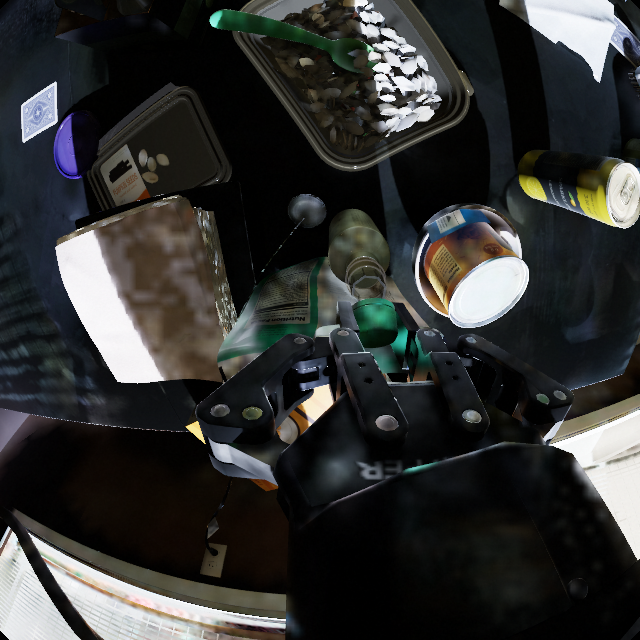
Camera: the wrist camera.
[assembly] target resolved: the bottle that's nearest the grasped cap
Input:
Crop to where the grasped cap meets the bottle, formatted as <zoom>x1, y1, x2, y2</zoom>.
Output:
<zoom>320, 240, 440, 360</zoom>
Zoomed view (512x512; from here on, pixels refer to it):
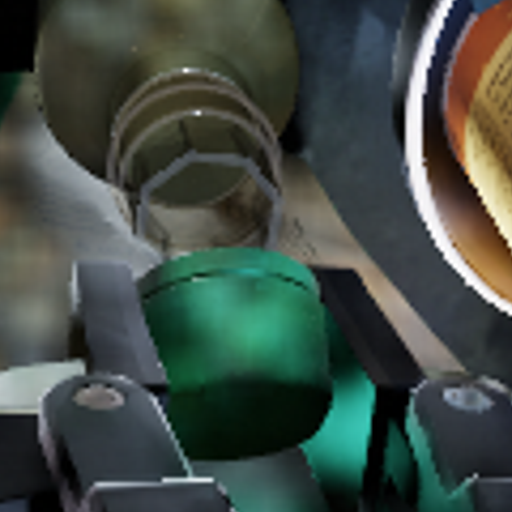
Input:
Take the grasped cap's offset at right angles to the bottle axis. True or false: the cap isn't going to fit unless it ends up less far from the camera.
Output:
True
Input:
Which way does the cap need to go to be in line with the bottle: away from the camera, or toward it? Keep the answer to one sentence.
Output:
It needs to go toward the camera.
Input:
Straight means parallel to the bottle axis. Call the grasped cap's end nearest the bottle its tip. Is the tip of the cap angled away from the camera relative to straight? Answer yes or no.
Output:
no
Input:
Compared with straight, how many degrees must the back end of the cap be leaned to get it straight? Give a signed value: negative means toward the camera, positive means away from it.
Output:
-31.4°
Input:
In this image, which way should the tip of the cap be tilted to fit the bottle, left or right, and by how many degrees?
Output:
Left, 7.0 degrees
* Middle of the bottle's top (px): [208, 221]
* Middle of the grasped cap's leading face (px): [221, 299]
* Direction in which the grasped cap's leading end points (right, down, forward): [0.00, -0.88, 0.48]
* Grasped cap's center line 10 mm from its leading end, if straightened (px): [230, 337]
